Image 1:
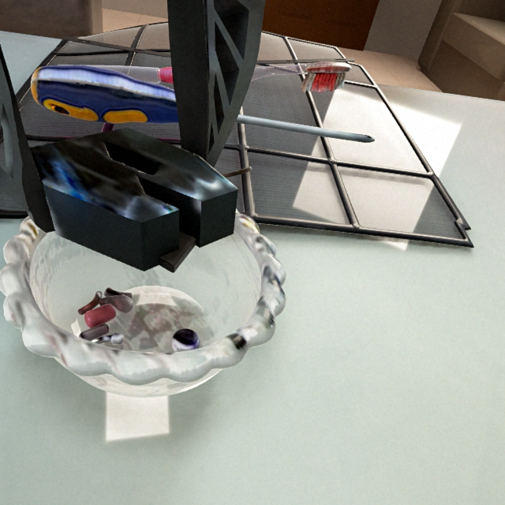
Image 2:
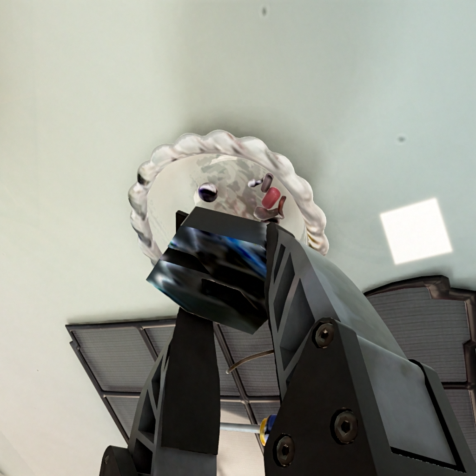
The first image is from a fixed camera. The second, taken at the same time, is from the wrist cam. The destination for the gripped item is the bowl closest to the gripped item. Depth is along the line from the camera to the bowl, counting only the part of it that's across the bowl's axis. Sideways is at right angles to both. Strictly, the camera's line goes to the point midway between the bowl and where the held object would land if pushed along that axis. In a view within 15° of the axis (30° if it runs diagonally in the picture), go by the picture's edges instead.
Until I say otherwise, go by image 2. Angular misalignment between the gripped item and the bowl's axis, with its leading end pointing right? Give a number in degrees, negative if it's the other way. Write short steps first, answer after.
Leading end at (229, 257)
10 mm back along its center line: (222, 271)
If it were straight, that would be at (222, 271)
The difference has a component of 0.5 px right
At about 2.58 px/mm, that's 0.5 / 2.58 = 0.2 mm
Its rear end leans asin(0.2 / 10) = 1° that way, so its leading end points left
So: -1

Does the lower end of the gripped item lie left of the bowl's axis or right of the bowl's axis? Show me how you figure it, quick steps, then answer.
Leading end at (229, 257), bowl at (221, 236)
Gap along the axis ≈ 11.7 mm
Pushed straight in, it lands at (237, 243)
Its miss has a component of 18.0 px right
Scale that way ≈ 2.3 px/mm
Offset = 18.0 / 2.3 = 7.8 mm
So: right
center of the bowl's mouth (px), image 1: (152, 255)
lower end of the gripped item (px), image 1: (134, 216)
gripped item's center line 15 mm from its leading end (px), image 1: (133, 174)
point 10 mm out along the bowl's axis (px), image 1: (153, 231)
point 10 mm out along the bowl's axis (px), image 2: (213, 248)
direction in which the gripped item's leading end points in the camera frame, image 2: [0.27, -0.49, 0.83]
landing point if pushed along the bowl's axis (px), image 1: (134, 244)
